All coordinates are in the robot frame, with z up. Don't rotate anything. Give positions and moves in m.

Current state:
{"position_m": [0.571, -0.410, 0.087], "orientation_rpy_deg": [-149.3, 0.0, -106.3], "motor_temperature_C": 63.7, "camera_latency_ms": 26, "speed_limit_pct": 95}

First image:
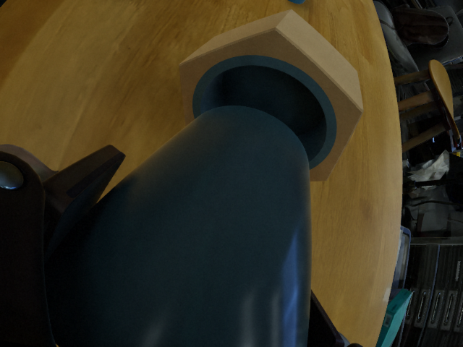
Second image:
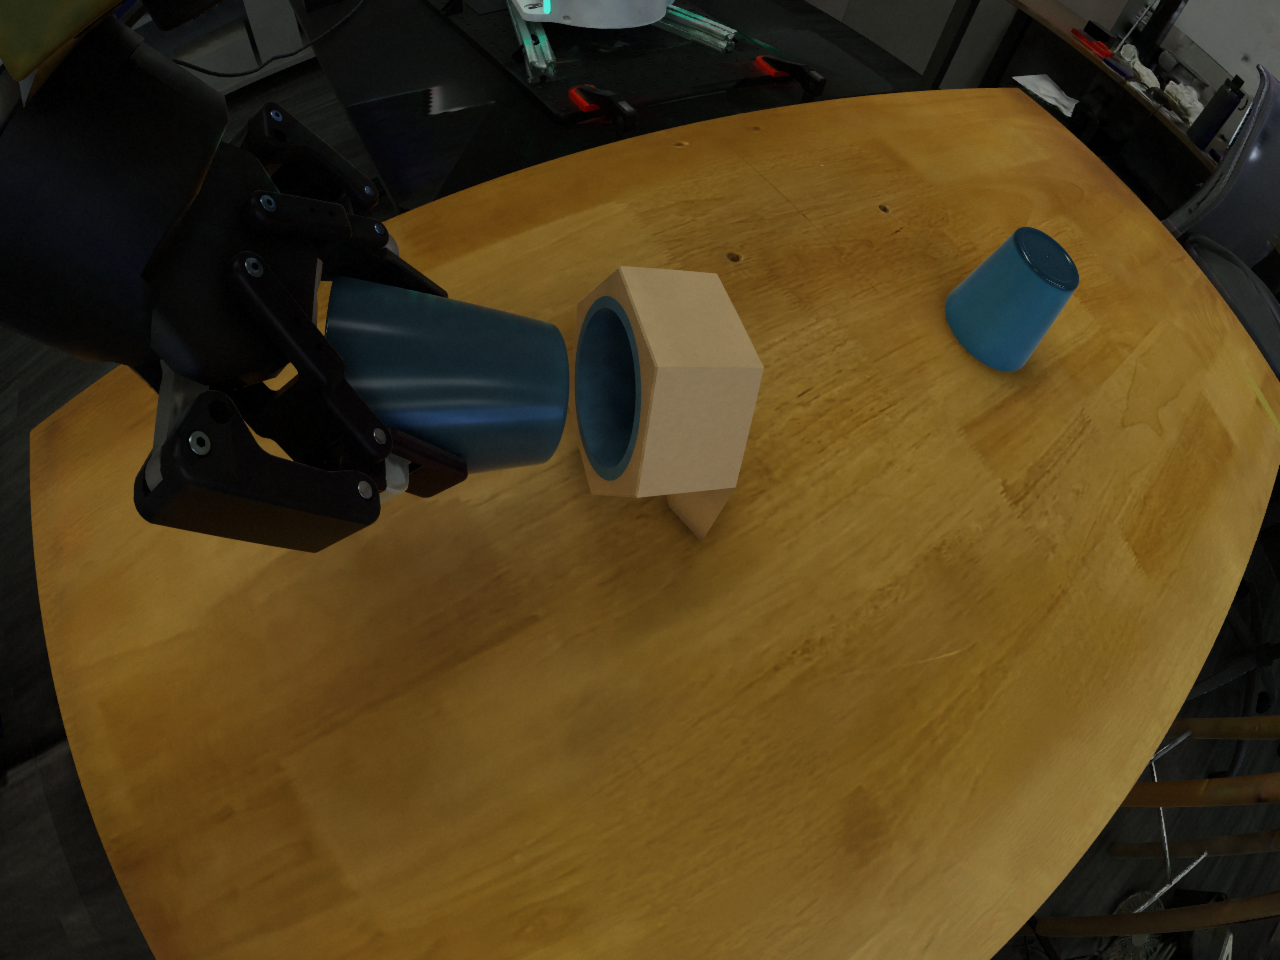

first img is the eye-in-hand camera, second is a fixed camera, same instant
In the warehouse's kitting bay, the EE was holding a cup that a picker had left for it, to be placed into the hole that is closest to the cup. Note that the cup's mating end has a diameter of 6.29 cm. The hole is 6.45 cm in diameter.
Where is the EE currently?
[0.571, -0.410, 0.087]
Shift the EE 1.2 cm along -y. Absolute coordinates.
[0.571, -0.422, 0.087]
